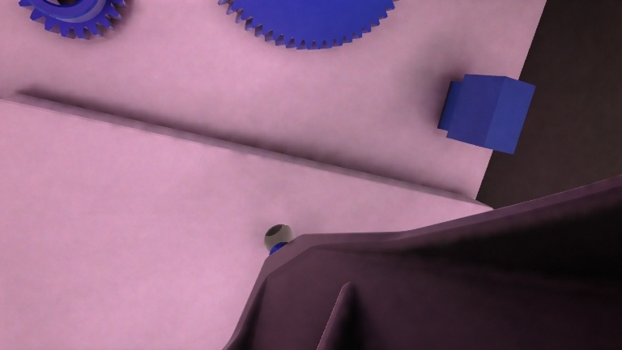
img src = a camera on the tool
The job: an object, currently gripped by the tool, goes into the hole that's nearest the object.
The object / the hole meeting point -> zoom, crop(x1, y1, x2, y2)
crop(230, 170, 330, 270)
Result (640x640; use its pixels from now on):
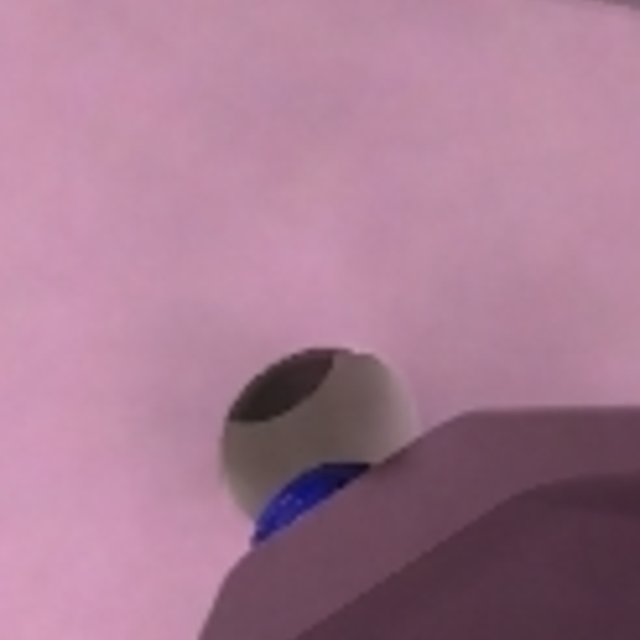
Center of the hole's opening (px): [321, 444]
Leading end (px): [340, 549]
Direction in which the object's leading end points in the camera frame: [-0.24, -0.14, 0.96]
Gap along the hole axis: 7.3 mm
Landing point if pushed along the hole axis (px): [298, 481]
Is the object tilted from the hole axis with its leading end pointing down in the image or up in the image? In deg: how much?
Down, 7.0°
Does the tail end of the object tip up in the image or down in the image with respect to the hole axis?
Up
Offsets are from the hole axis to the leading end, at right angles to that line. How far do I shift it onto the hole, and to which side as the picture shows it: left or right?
1.1 mm to the right
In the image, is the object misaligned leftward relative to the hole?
Yes
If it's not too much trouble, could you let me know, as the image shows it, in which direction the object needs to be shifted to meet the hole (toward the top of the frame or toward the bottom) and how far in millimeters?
Toward the top of the frame, 1.6 mm
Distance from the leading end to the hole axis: 2.0 mm
